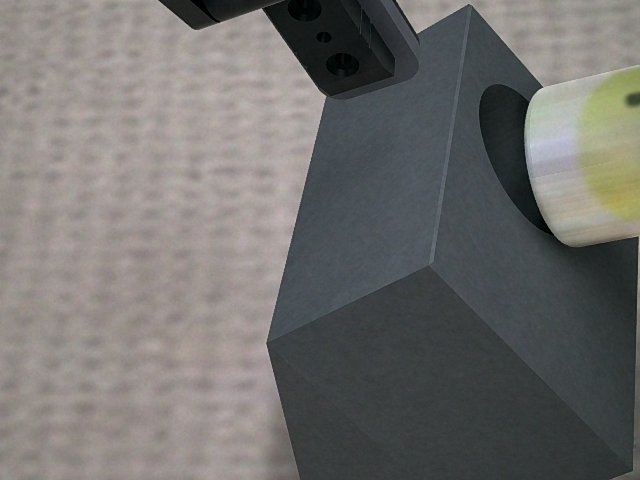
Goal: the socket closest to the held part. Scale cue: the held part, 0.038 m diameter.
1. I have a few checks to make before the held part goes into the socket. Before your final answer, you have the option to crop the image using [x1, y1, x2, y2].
[300, 0, 640, 340]
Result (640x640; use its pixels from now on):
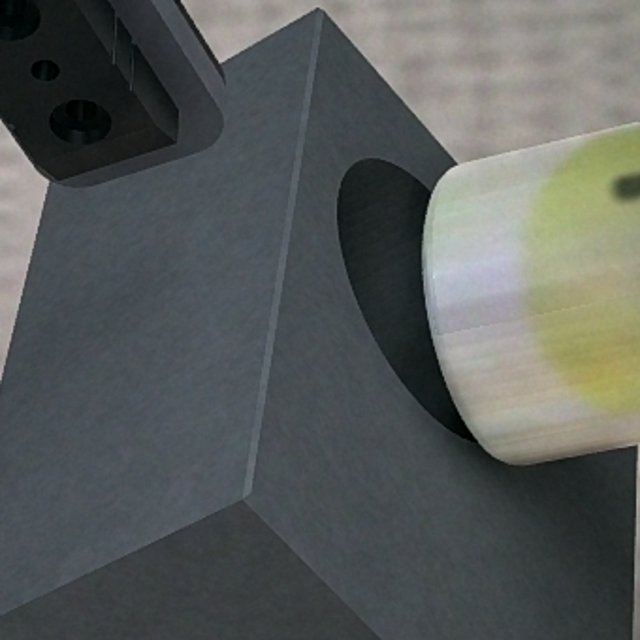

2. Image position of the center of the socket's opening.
[430, 299]

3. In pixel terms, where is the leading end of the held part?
[480, 317]

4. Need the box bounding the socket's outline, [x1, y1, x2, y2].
[337, 158, 520, 443]

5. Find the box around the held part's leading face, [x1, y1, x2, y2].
[415, 168, 540, 466]

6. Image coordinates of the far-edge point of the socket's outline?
[487, 272]

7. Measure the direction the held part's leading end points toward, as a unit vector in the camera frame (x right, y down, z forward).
[-0.85, 0.17, 0.49]

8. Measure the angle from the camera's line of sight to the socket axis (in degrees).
66°

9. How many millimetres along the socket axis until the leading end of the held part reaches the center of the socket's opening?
4.3 mm

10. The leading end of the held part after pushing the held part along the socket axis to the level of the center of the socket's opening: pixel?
[451, 331]

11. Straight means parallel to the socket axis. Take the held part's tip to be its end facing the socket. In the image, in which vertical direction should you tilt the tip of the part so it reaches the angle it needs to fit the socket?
Down

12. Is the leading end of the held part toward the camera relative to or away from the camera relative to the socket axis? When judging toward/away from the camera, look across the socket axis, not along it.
away

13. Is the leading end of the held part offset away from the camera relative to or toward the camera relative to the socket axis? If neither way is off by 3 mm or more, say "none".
none

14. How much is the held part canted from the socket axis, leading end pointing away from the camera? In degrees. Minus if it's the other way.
-2

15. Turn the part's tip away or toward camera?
away
